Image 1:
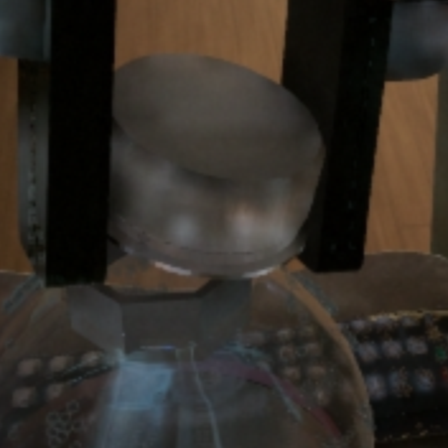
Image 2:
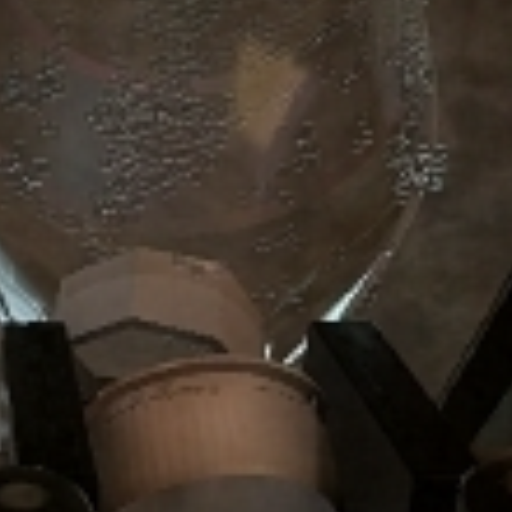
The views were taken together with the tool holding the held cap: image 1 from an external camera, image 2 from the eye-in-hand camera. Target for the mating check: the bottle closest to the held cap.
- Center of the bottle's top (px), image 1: x=158, y=240
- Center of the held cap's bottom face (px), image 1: x=197, y=200
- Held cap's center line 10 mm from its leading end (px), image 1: x=216, y=141
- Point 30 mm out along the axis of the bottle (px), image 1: x=146, y=45
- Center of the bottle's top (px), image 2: x=144, y=397
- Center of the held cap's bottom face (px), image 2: x=189, y=443
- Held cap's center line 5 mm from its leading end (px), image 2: x=198, y=480
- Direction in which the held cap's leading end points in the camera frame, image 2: [-0.09, -0.78, 0.62]
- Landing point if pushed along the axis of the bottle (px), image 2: x=191, y=403
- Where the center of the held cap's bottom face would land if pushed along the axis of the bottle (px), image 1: x=198, y=233
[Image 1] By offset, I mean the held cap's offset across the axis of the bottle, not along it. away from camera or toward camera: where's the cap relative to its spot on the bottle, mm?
away from camera, 0.9 mm
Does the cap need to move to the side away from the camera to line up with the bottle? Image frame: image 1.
No
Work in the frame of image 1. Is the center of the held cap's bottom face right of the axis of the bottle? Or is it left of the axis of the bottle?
Right
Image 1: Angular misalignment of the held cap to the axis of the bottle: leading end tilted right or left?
Left
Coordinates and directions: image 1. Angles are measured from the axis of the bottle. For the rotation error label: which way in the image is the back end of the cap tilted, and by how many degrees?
Right, 15°
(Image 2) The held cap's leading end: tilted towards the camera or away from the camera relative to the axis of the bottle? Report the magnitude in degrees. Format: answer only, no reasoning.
Towards, 4°
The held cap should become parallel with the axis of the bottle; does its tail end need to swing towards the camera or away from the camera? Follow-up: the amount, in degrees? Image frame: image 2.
Towards, 4°
